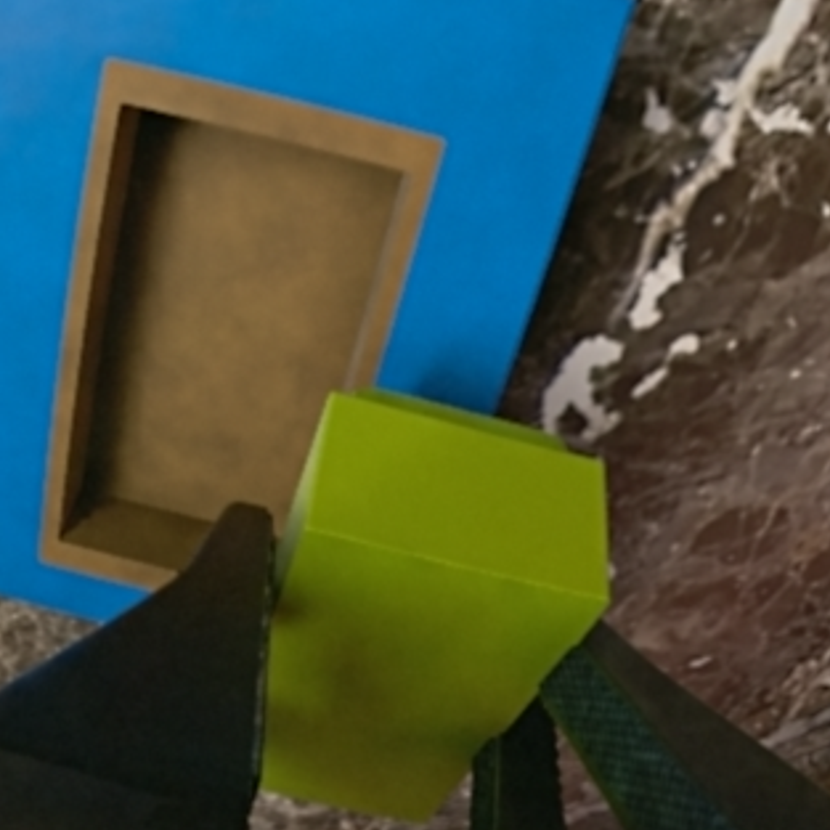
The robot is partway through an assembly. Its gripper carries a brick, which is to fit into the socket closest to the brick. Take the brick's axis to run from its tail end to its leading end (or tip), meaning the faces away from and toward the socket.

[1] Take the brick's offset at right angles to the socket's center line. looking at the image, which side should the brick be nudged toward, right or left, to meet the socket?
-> left
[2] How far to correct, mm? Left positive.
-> 27.8 mm
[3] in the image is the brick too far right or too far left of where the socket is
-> too far right
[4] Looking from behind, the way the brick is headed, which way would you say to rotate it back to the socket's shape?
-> Counterclockwise.
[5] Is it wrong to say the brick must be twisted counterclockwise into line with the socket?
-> No
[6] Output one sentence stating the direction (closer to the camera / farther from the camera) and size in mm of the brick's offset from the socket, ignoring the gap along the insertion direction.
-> The brick is 15.8 mm farther from the camera.
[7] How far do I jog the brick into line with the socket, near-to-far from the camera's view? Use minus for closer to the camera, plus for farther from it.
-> -15.8 mm
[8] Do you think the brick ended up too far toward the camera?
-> No
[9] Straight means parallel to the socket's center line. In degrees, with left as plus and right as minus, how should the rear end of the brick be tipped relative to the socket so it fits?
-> -2°
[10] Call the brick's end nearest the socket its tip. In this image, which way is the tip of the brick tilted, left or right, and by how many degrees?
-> Right, 2 degrees
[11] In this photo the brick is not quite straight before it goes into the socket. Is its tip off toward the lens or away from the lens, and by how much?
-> Toward the lens, 16°
